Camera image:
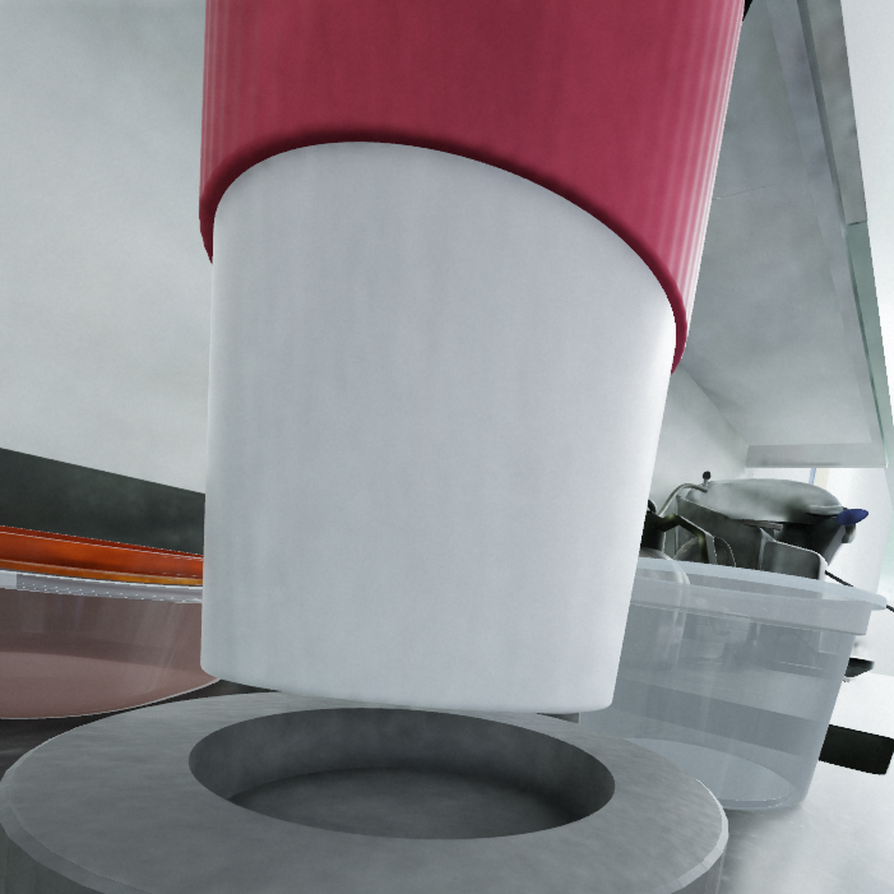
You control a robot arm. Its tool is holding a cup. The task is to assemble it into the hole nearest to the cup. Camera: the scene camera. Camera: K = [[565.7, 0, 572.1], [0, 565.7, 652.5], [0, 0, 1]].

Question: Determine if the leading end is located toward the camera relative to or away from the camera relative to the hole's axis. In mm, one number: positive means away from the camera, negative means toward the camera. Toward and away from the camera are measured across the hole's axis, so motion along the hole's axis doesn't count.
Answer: -1
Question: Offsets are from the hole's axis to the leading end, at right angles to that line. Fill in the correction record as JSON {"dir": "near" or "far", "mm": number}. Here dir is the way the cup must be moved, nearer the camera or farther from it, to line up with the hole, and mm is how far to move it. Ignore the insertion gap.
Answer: {"dir": "far", "mm": 1}
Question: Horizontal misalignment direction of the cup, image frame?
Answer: left
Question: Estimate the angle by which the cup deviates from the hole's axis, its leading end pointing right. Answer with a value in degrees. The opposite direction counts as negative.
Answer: 1
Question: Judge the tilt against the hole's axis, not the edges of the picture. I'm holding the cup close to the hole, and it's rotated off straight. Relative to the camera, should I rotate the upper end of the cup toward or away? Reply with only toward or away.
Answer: toward
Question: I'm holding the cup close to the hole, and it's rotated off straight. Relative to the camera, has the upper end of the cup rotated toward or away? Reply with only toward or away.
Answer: away
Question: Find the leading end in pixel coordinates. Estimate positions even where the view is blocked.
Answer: (424, 685)
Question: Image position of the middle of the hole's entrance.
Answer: (422, 753)
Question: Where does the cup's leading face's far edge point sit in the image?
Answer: (426, 674)
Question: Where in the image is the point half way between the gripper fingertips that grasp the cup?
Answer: (654, 61)
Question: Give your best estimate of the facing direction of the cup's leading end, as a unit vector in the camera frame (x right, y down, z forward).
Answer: [-0.11, 0.99, 0.00]
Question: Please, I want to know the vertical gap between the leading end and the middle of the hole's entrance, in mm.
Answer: 13 mm
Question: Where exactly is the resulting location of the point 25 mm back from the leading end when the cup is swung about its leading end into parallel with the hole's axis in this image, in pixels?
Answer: (441, 545)
